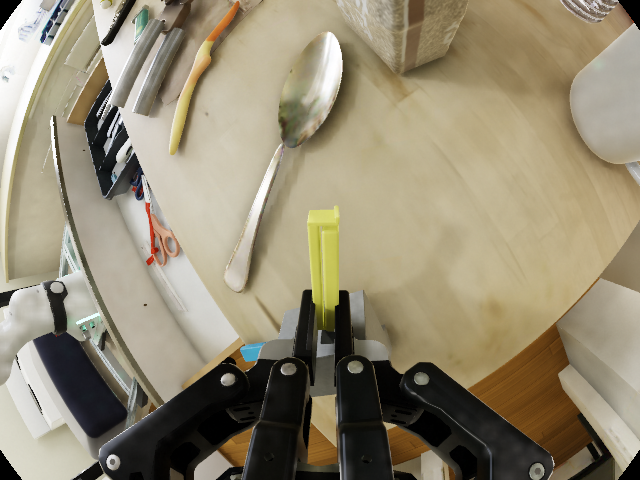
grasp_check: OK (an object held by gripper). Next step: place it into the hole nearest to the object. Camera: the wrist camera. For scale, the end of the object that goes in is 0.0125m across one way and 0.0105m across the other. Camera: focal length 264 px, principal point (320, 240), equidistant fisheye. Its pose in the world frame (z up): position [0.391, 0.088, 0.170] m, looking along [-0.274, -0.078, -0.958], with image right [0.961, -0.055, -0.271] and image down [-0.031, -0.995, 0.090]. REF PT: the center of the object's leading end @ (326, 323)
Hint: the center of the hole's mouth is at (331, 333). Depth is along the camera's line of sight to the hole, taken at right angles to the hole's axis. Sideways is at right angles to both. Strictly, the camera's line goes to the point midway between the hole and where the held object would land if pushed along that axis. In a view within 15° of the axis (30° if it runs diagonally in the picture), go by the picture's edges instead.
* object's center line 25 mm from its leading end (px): (325, 282)
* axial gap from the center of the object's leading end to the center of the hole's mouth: 9.2 mm
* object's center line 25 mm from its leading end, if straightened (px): (301, 286)
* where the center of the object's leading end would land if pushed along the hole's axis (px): (334, 334)
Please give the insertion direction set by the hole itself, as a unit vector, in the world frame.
[0.26, -0.84, -0.47]
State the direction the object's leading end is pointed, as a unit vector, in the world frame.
[-0.13, -0.90, -0.41]
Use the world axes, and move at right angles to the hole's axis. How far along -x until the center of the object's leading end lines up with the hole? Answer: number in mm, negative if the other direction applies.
1.8
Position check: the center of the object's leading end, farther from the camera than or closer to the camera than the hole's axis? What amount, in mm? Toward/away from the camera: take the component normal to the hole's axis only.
2.2 mm closer
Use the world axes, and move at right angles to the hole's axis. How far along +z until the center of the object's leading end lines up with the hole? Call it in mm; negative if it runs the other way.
-1.4
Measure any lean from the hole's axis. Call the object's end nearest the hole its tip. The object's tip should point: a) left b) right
b
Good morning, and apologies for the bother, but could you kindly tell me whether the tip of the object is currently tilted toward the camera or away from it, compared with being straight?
Away
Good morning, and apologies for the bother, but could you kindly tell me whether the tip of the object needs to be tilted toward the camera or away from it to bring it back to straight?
Toward
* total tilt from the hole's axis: 23 degrees
